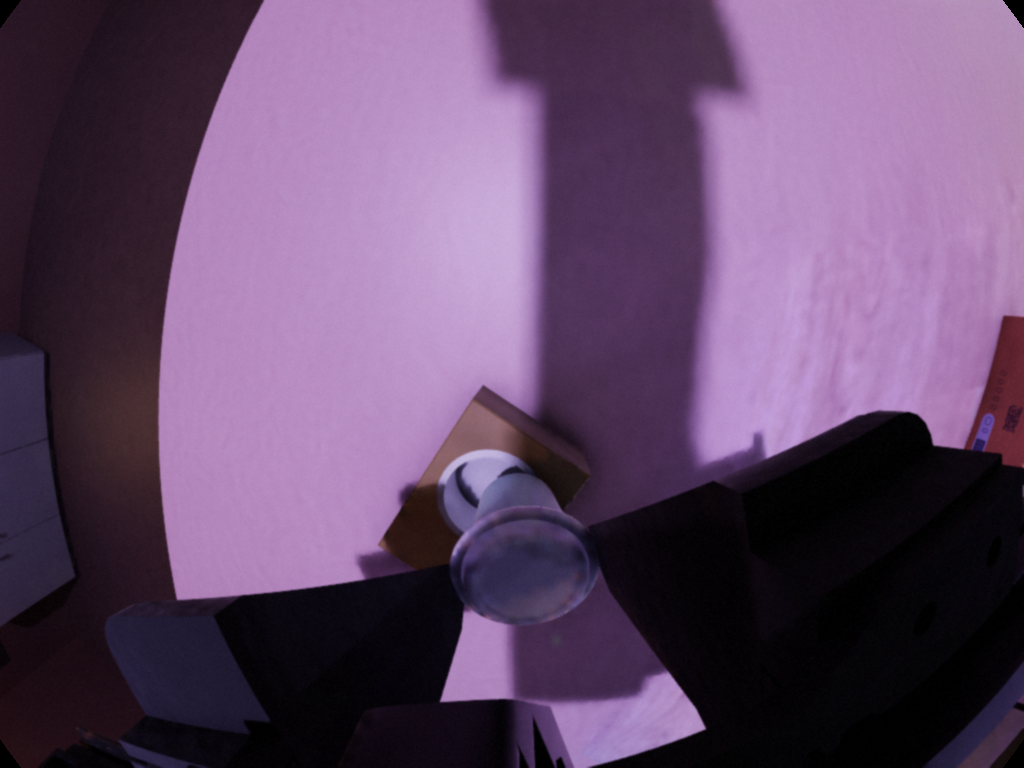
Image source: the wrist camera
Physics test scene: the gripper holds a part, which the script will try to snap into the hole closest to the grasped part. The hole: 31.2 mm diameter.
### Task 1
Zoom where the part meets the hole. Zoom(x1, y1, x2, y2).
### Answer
zoom(360, 360, 650, 650)
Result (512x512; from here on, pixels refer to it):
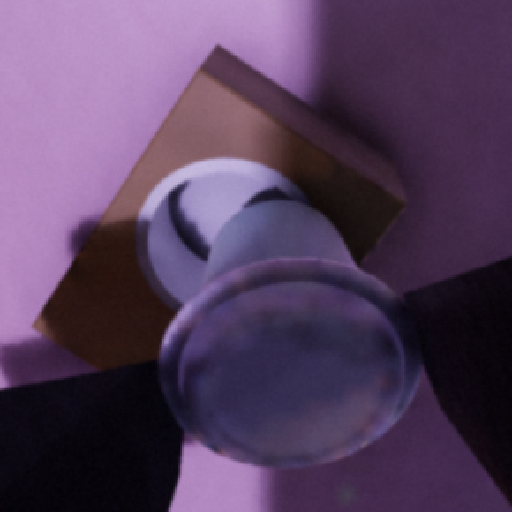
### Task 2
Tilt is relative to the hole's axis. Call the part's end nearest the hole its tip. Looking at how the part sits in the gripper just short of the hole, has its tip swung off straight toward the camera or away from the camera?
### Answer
Its tip has swung 2° toward the camera.
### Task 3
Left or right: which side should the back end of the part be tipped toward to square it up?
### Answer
Left
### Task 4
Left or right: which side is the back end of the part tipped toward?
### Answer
Right
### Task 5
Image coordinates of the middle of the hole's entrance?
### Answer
(228, 248)
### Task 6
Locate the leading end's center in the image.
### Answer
(276, 256)
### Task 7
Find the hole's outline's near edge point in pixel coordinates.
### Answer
(241, 172)
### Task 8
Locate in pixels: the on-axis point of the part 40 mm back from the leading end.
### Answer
(294, 389)
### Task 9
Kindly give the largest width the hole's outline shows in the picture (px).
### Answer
165 px
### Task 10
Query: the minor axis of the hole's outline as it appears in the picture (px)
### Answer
146 px
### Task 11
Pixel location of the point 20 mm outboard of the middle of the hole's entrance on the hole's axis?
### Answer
(216, 298)
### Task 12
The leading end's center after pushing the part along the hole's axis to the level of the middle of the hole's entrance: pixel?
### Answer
(277, 252)
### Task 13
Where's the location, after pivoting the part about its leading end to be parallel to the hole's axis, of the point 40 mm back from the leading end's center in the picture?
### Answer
(263, 375)
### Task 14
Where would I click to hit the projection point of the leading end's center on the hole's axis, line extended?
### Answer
(228, 251)
